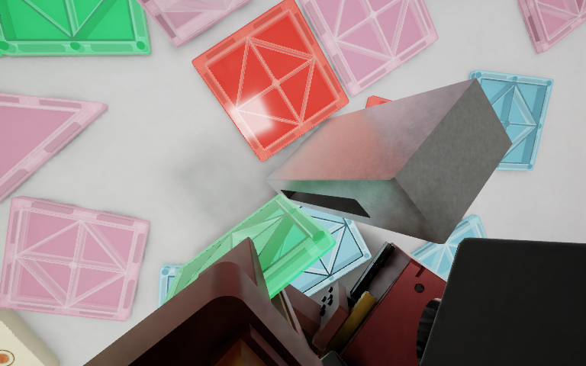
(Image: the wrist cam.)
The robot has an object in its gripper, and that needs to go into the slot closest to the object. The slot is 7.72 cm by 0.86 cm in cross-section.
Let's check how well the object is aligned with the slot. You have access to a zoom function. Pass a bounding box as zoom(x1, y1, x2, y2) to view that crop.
zoom(230, 100, 450, 320)
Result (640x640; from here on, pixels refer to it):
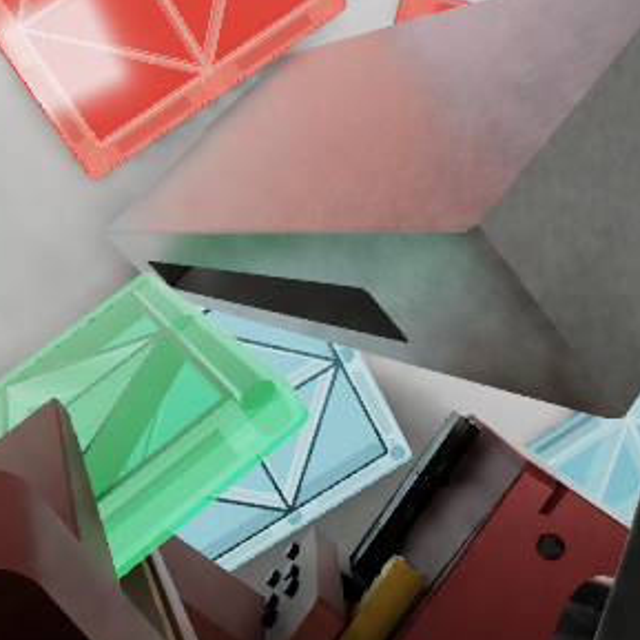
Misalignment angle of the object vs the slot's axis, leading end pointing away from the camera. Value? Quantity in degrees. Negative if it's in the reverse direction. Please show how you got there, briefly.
If it were straight, the object would be seen about 80° from end-on
It's seen about 84° from end-on
Its tail end leans 84 - 80 = 4° away from the camera, so its leading end points towards the camera
=> -4
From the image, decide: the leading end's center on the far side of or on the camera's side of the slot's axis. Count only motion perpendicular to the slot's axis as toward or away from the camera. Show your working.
Leading end at [205, 320], slot at [234, 288]
Gap along the axis ≈ 5.8 mm
Pushed straight in, it lands at [228, 294]
Its miss has a component of 8.6 px away from the camera
Scale that way ≈ 1.45 px/mm
Offset = 8.6 / 1.45 = 5.9 mm
=> far side
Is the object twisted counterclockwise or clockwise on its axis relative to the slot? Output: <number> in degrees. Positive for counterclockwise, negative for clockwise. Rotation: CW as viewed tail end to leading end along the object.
-2
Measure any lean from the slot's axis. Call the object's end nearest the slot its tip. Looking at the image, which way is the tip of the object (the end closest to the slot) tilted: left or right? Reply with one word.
right
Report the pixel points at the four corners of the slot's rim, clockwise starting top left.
[145, 260], [364, 287], [412, 344], [171, 288]
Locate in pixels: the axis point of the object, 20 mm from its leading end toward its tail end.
[106, 396]
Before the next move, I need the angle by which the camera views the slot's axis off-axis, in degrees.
76°
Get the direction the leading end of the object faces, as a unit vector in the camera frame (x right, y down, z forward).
[0.79, -0.59, 0.14]
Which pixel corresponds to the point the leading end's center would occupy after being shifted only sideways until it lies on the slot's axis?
[209, 314]
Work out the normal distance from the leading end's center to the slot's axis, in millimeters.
5.9 mm
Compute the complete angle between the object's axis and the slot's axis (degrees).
11°
